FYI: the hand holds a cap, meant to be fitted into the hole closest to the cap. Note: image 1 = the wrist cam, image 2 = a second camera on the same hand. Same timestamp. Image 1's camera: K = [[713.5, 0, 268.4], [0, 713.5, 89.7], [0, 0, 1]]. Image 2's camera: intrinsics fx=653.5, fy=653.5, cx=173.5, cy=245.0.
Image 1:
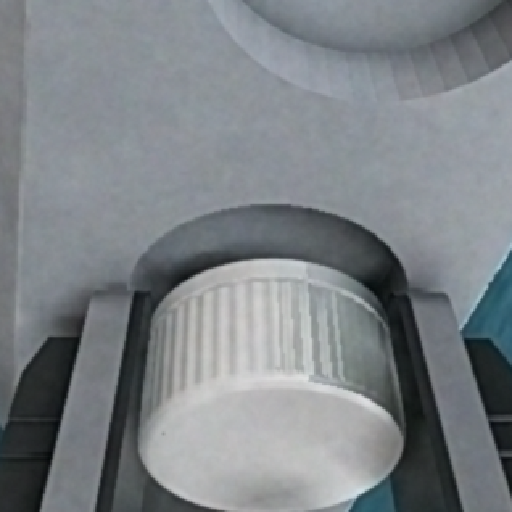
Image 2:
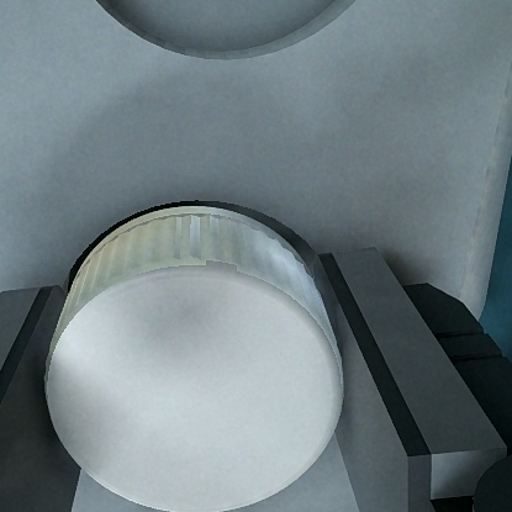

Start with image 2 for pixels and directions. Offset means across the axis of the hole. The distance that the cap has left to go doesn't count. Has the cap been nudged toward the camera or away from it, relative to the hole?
Toward it
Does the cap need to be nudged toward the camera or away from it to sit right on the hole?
Away from it
